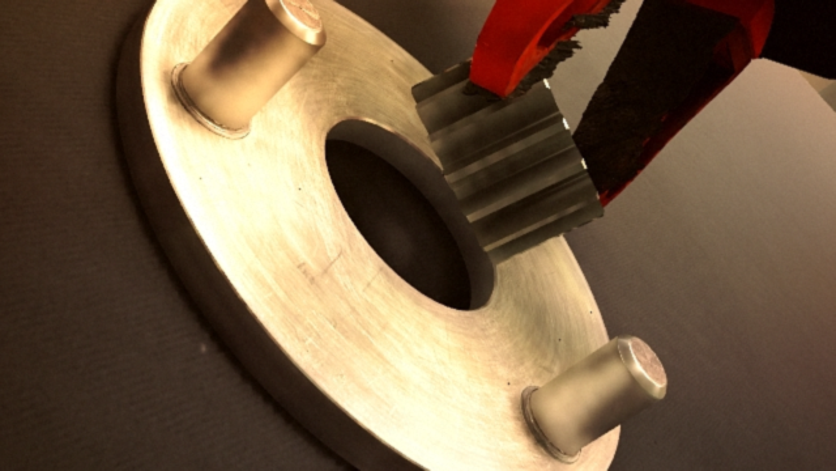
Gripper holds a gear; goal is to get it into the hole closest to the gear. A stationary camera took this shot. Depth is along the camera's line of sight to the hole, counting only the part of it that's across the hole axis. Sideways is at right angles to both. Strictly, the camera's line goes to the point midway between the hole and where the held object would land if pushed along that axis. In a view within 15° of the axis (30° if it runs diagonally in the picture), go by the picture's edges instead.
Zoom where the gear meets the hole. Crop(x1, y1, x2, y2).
crop(250, 0, 660, 410)
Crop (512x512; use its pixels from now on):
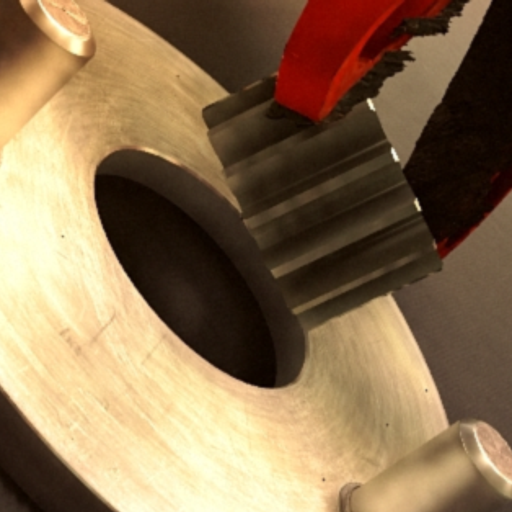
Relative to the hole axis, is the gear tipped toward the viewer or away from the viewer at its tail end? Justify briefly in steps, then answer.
If it were straight, the gear would be seen about 67° from end-on
It's seen about 85° from end-on
Its tail end leans 85 - 67 = 18° away from the viewer, so its leading end points toward the viewer
Answer: away
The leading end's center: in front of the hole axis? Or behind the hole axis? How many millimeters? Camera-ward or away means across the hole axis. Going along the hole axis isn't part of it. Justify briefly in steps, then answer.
Leading end at [255, 220], hole at [207, 263]
Gap along the axis ≈ 11.6 mm
Pushed straight in, it lands at [208, 259]
Its miss has a component of 3.3 px away from the viewer
Scale that way ≈ 2.48 px/mm
Offset = 3.3 / 2.48 = 1.3 mm
Answer: 1.3 mm behind
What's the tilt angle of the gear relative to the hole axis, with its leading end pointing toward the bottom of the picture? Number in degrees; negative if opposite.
-15
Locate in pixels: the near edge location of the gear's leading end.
[251, 238]
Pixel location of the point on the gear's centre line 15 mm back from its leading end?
[335, 182]
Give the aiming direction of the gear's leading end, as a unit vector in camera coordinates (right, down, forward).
[-0.90, 0.42, 0.14]
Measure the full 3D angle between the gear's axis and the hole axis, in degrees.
23
